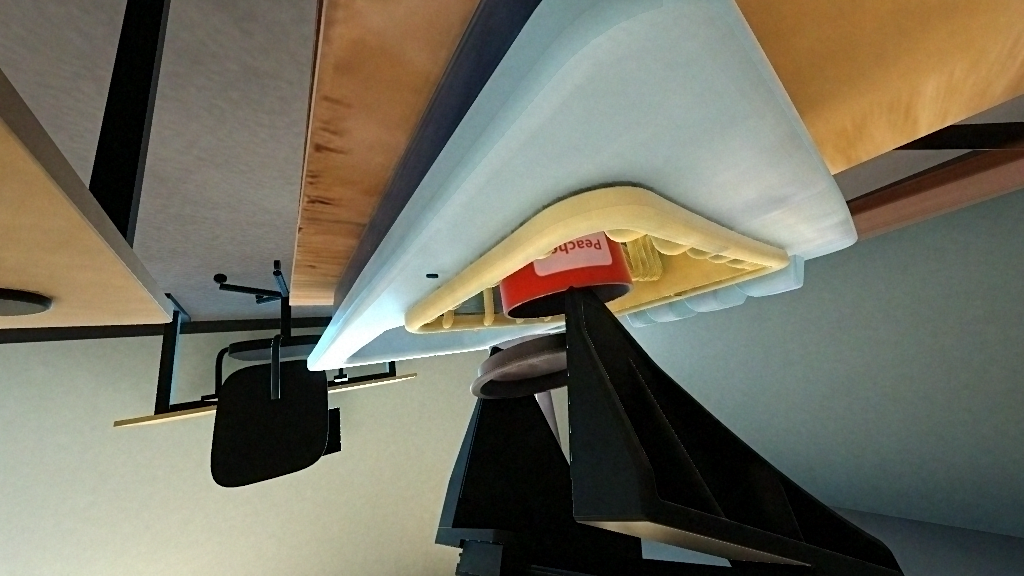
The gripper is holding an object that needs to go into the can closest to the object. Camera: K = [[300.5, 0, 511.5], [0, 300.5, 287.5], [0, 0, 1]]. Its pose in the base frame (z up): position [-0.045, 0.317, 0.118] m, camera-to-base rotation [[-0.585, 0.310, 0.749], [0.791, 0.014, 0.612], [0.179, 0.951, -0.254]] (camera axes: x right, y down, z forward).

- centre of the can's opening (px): (567, 302)
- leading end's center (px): (541, 358)
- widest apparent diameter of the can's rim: 125 px
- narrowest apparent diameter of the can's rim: 22 px
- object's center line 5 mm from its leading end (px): (544, 369)
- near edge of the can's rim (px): (568, 289)
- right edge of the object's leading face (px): (605, 341)
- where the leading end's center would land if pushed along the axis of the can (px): (531, 308)
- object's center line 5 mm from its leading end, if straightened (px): (544, 370)
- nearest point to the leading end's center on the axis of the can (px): (578, 352)
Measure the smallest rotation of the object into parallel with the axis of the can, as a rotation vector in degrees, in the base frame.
[-7, 13, 0]
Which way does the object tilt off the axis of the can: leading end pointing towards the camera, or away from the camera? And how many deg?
14.5° away
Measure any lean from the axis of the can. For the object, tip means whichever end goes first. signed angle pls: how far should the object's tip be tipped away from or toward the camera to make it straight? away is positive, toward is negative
-14.5°
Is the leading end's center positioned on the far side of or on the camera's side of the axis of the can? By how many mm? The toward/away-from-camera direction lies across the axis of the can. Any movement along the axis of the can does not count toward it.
Can't tell exactly from this view: somewhere between 13.0 mm to the camera's side and 1.0 mm to the camera's side. I'd look again from closer, or from another side.
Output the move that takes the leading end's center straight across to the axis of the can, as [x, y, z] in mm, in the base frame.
[-7.7, 16.5, 0.0]
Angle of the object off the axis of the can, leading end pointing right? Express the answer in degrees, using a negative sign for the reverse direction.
-4.4
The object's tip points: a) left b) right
a
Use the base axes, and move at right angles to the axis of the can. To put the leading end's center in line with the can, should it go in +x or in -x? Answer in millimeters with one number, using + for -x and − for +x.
7.7
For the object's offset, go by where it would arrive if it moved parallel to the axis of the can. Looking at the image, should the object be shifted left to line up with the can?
No
